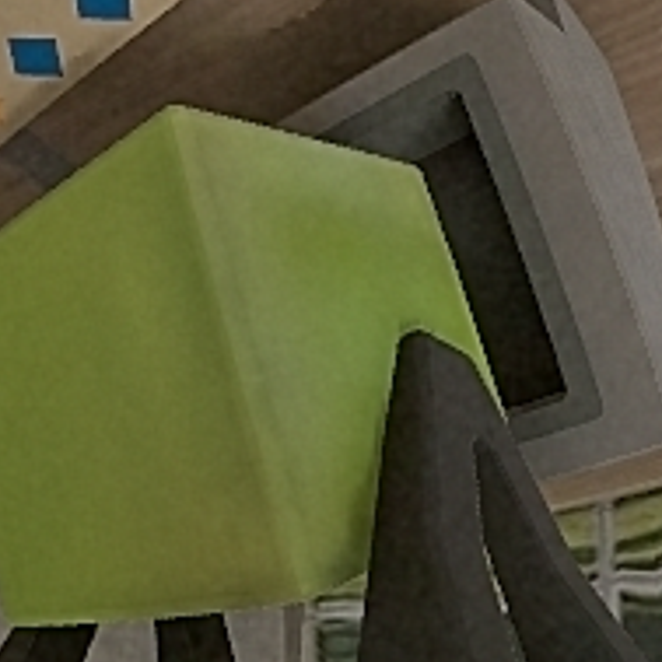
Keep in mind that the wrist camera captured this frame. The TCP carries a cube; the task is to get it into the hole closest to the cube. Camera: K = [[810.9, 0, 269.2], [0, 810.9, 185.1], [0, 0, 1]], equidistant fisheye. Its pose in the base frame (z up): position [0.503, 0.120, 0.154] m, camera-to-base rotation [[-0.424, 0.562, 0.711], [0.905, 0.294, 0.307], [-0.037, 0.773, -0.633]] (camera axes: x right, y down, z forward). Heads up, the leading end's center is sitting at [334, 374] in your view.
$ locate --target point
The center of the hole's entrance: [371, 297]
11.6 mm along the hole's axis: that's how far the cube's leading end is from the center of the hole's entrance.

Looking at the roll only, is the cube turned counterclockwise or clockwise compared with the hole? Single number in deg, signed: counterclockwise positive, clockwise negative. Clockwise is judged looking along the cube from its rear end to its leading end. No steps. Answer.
1.2
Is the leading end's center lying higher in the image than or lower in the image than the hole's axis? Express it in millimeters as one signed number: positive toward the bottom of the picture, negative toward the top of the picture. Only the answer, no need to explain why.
13
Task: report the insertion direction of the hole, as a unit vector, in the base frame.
[0.34, 0.82, -0.46]
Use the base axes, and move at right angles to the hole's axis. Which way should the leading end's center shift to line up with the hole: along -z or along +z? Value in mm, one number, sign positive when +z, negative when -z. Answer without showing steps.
-11
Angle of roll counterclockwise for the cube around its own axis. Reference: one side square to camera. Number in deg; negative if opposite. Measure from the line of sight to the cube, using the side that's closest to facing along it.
10.1
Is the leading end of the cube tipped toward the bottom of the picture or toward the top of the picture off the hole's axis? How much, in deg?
down, 1.8°
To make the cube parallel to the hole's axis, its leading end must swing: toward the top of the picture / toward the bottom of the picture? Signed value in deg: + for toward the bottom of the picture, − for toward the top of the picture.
-1.8
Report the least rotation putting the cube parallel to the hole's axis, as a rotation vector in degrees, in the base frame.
[-2, 1, 0]
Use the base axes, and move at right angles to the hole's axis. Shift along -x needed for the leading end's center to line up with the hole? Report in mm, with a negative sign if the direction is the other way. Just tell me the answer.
7
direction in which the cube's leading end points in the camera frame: [0.62, 0.10, 0.78]
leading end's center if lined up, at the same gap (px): [336, 299]
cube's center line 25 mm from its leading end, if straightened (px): [241, 392]
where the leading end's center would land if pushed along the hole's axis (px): [369, 367]
